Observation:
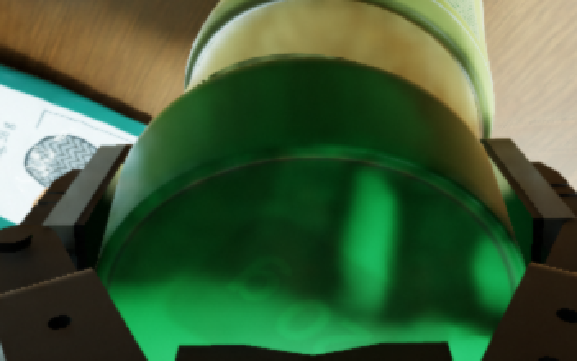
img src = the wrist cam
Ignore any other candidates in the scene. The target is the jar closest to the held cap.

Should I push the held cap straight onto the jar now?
No. Tilt the held cap's back end 10° to the left and 6° further from the camera, pivoting on its leading end. Then guide it straight on.
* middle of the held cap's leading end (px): (306, 224)
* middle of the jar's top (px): (315, 189)
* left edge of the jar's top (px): (159, 150)
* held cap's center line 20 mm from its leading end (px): (309, 312)
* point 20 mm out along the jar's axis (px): (295, 271)
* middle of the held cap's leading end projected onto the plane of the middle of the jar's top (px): (315, 188)
